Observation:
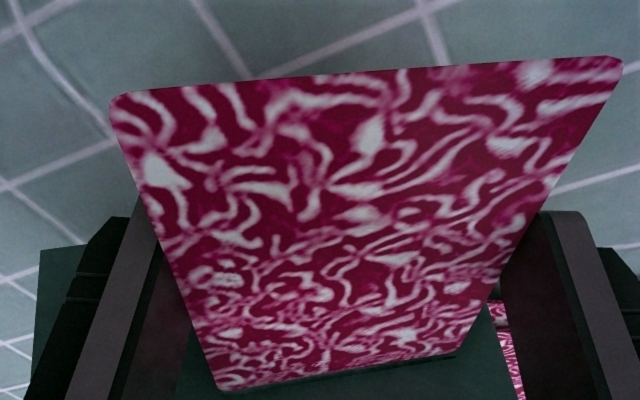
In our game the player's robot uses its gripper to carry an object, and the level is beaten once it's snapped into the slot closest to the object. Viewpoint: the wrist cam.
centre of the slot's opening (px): [341, 373]
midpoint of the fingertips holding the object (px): [356, 238]
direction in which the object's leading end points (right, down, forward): [-0.01, 0.62, 0.79]
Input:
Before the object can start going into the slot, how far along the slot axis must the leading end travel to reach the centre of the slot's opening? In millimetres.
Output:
Unclear when looking along the axis: roughly 1 to 15 mm. A side view would settle it.
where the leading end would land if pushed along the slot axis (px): [339, 373]
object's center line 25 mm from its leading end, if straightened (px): [352, 347]
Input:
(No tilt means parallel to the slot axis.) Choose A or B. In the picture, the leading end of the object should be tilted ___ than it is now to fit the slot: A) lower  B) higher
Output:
B
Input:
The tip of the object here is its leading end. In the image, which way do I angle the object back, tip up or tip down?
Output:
Tip up
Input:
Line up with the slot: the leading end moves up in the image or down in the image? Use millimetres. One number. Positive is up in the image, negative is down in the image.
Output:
0.1
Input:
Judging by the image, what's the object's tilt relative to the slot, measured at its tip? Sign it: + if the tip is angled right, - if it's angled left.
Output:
2°
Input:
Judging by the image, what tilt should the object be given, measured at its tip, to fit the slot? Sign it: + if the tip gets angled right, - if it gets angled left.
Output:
-2°
